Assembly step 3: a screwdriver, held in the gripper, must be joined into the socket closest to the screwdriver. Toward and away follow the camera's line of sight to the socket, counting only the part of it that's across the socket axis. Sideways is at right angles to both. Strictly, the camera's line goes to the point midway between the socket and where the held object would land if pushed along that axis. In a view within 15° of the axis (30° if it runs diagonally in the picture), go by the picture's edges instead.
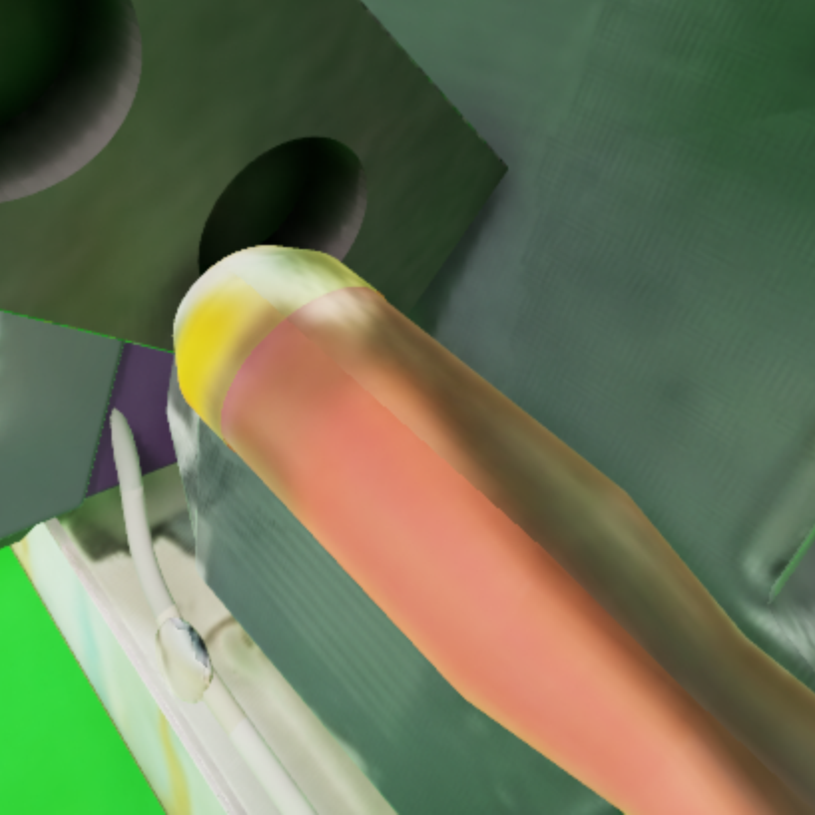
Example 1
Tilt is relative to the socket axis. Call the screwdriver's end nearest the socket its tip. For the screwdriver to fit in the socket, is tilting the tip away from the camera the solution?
Yes

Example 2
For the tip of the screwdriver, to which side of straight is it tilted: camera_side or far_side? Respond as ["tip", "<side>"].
["tip", "camera_side"]

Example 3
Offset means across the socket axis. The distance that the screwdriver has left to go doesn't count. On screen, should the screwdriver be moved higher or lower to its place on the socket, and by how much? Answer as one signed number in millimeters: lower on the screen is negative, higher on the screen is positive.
+13.2 mm

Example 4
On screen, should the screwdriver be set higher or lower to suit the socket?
higher

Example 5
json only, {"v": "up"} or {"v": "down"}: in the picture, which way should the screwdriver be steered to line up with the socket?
{"v": "up"}

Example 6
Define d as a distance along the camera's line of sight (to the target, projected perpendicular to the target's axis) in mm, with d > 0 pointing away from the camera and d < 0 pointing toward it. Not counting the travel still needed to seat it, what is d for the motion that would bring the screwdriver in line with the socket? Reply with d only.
0.8
